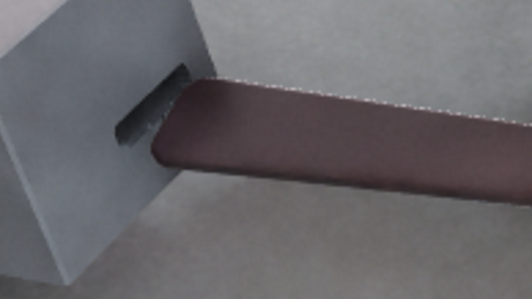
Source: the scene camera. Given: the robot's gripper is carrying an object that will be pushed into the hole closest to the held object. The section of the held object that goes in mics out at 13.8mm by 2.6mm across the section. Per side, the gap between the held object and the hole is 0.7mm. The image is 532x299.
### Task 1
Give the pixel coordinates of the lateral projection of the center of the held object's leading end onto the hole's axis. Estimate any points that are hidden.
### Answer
(177, 109)
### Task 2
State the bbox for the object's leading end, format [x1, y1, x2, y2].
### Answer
[141, 74, 195, 166]
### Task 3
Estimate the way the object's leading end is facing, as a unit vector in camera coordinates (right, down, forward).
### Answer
[-0.88, -0.09, 0.47]
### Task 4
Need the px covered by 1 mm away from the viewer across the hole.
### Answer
5.4
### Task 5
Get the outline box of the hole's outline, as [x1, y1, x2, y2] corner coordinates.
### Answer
[112, 59, 194, 155]
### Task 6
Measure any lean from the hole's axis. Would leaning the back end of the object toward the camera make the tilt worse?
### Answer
No
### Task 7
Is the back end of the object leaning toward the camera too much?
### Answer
No
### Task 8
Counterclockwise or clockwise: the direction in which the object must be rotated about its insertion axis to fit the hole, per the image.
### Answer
clockwise
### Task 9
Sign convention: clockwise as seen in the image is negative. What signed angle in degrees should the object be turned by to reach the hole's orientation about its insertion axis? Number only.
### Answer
-12.0
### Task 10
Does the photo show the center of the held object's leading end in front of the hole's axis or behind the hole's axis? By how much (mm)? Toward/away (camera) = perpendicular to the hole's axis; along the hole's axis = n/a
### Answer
In front, 1.4 mm
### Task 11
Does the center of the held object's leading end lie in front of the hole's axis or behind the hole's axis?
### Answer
In front
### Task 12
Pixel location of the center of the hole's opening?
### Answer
(154, 106)
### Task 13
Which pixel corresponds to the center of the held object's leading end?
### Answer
(168, 119)
